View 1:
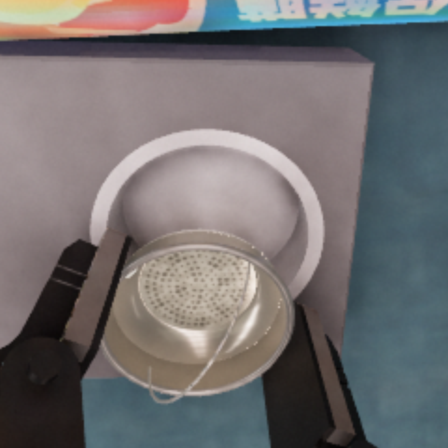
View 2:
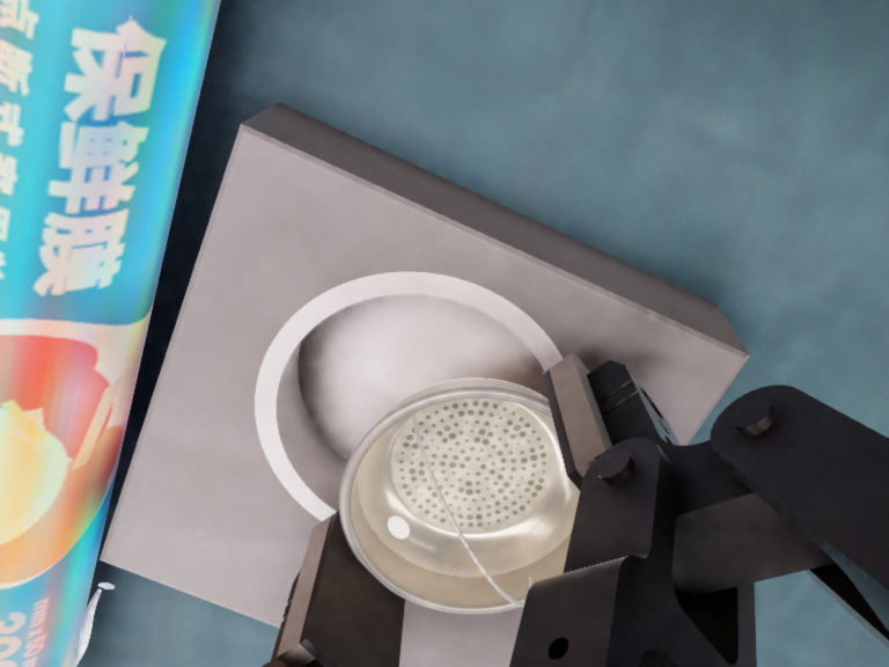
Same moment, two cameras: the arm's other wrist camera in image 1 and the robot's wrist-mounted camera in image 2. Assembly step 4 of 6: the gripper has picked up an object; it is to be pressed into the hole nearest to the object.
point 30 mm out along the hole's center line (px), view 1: (200, 317)
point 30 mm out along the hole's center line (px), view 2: (397, 517)
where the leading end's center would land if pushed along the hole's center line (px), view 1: (198, 281)
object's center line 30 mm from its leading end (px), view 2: (479, 562)
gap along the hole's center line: 1.4 mm
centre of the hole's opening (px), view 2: (415, 424)
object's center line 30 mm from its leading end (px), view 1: (194, 379)
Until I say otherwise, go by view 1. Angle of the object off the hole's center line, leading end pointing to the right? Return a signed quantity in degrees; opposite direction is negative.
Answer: -3
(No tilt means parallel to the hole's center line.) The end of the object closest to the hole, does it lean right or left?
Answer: It leans left.
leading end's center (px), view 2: (473, 465)
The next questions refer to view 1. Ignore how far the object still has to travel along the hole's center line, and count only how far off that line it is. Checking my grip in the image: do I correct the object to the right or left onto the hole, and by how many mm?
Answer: Right, 1.4 mm
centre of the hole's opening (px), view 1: (208, 238)
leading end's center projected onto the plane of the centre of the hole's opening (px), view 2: (473, 461)
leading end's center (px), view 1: (198, 284)
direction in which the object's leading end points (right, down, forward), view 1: [-0.08, -0.35, 0.93]
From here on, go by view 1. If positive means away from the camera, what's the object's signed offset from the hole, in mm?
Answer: +14.7 mm
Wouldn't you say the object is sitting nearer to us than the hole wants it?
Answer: No
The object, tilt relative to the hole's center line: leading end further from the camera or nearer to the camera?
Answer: nearer
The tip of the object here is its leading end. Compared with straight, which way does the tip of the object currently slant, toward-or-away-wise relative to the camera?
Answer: Toward the camera
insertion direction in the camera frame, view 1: [-0.03, -0.29, 0.95]
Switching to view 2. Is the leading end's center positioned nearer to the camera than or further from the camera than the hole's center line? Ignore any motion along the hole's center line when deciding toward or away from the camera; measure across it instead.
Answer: further
